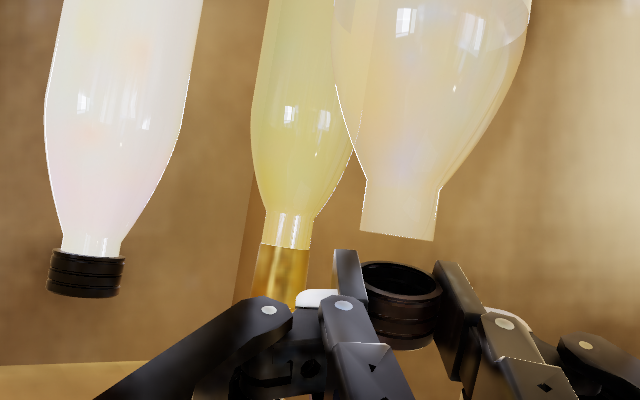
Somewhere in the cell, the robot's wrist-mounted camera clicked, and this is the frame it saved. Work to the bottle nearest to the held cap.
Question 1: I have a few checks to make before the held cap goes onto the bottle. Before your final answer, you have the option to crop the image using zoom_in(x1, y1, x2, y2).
zoom_in(310, 200, 470, 360)
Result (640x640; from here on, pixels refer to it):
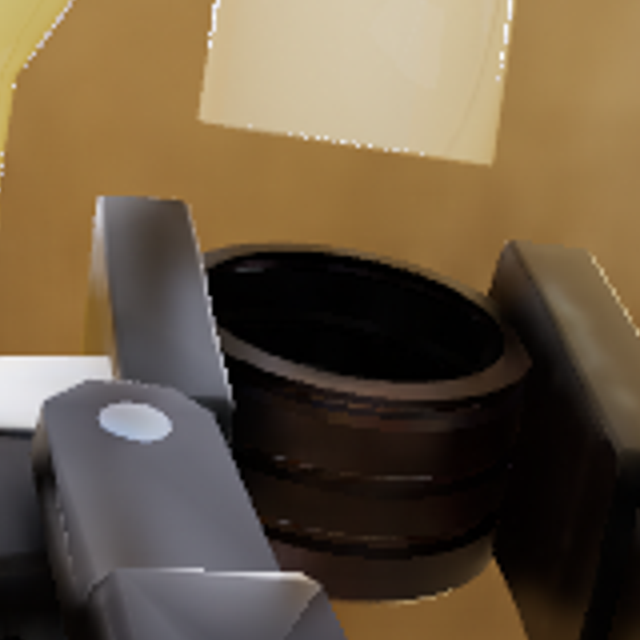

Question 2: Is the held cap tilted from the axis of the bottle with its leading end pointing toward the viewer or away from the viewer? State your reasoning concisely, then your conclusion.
If it were straight, the held cap would be seen about 94° from end-on
It's seen about 112° from end-on
Its tail end leans 112 - 94 = 18° away from the viewer, so its leading end points toward the viewer
Answer: toward

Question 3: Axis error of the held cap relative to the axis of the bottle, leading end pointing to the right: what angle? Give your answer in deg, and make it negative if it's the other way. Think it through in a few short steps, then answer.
Leading end at [349, 311]
10 mm back along its center line: [329, 423]
If it were straight, that would be at [331, 435]
The difference has a component of 3.1 px to the left
At about 12.47 px/mm, that's 3.1 / 12.47 = 0.2 mm
Its tail end leans asin(0.2 / 10) = 1° that way, so its leading end points to the right
Answer: 1
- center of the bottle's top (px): [343, 142]
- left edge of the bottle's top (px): [196, 120]
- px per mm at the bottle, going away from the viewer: 0.2
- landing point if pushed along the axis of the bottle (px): [373, 145]
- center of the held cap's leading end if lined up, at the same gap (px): [320, 301]
